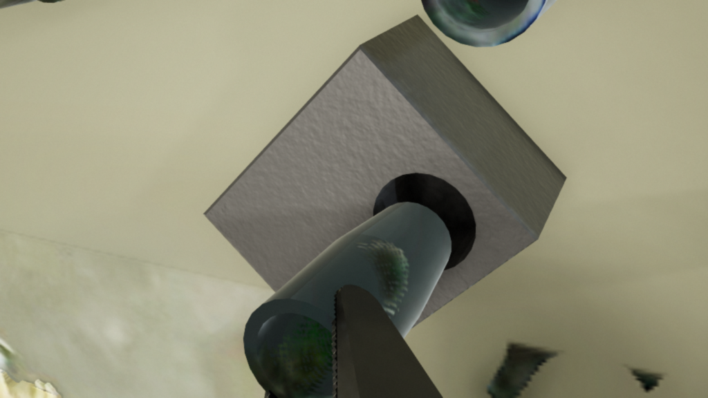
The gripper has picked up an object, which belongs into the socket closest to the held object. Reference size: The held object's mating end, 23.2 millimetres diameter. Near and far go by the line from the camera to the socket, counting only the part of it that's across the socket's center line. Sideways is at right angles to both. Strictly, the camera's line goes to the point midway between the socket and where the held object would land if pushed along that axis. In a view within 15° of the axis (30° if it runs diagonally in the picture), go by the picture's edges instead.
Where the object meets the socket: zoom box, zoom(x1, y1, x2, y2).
zoom(200, 78, 520, 398)
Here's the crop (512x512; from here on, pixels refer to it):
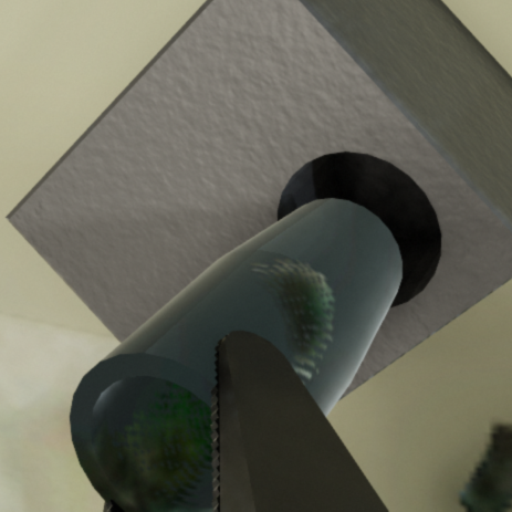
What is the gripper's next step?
Tilt the object's back end 2° right, pivoting on its leading end. Shift the object 3.3 mm toward the camera. Then guide it straight in.
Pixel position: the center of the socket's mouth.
(357, 232)
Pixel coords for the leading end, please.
(339, 259)
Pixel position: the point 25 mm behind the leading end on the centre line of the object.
(267, 338)
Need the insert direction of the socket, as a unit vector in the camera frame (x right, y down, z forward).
[0.40, -0.38, 0.84]
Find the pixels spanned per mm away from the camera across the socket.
6.0
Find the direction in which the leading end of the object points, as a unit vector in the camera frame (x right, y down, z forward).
[0.43, -0.35, 0.83]
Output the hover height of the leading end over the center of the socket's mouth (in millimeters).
3.2
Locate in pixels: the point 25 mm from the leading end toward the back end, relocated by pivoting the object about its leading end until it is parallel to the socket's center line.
(273, 343)
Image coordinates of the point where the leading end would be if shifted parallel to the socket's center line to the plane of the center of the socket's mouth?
(347, 250)
